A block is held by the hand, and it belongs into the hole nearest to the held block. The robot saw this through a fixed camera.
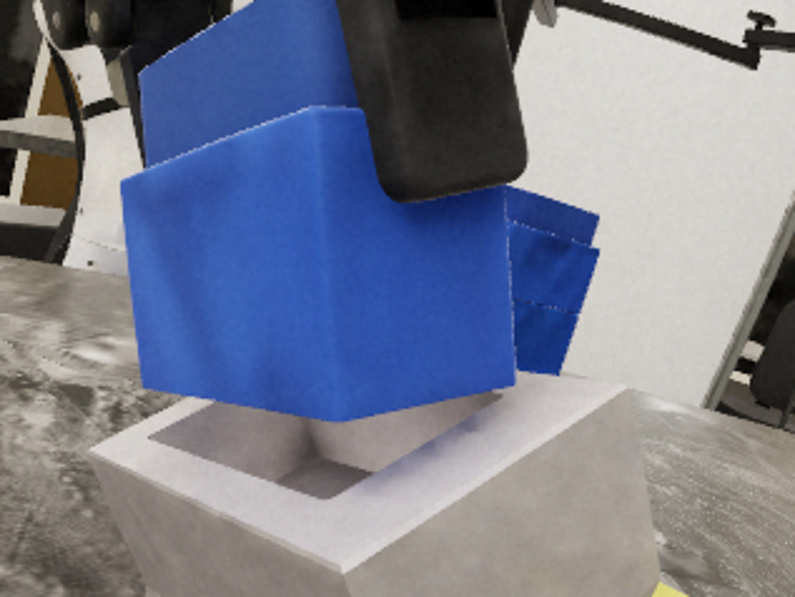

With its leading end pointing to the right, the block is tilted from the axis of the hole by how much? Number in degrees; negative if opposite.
-14
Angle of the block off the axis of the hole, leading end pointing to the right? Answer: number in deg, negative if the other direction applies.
-14
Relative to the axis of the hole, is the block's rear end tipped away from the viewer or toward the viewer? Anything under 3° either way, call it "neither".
away
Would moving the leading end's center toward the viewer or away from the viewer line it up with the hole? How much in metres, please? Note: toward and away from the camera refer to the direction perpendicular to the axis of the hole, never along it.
0.006 m away
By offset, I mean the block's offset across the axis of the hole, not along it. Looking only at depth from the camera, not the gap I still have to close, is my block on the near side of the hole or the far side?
It's on the near side.
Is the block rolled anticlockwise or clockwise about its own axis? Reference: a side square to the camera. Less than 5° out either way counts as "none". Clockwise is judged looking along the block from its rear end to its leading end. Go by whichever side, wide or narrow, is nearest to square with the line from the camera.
anticlockwise
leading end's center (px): (306, 385)
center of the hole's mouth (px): (301, 417)
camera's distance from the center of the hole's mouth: 14.5 cm
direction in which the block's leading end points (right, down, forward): [0.08, 0.96, 0.28]
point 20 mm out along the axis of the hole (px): (261, 305)
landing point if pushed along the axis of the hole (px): (319, 422)
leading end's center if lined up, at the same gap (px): (288, 381)
